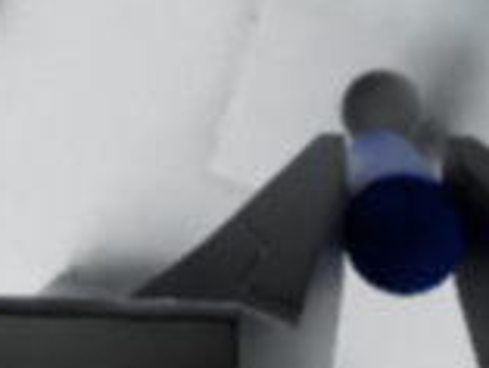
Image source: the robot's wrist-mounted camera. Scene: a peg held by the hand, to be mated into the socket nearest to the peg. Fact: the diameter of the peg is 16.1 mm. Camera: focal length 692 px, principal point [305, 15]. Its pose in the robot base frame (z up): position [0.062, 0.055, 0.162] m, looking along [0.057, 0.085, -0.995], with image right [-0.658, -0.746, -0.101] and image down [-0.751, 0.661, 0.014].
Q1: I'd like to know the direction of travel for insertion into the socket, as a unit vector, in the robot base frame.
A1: [0.00, 0.00, -1.00]
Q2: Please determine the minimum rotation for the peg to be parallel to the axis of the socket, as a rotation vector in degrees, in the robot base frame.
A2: [-5, 0, 0]
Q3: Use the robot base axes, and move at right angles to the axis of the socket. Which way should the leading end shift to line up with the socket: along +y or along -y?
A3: -y
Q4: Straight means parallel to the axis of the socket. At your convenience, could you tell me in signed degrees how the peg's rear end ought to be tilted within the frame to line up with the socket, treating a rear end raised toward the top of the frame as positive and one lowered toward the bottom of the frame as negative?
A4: -4°
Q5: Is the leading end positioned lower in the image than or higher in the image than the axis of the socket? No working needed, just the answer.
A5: Lower
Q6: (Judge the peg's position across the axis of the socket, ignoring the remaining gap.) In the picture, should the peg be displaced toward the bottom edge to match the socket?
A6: No
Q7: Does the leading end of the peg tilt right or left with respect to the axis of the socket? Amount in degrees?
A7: 3° left
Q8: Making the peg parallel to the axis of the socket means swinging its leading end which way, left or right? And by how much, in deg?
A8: 3° right
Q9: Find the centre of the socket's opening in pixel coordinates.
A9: [382, 111]
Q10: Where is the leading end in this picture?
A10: [379, 170]
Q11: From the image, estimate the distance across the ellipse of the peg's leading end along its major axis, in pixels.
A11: 81
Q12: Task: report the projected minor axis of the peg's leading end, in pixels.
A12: 79
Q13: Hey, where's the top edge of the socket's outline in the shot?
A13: [382, 69]
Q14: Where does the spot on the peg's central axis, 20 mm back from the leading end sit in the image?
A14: [387, 190]
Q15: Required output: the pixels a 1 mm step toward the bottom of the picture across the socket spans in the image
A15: 4.9
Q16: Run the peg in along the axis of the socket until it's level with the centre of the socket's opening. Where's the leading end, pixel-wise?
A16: [379, 168]
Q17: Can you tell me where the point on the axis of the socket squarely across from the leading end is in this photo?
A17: [382, 112]
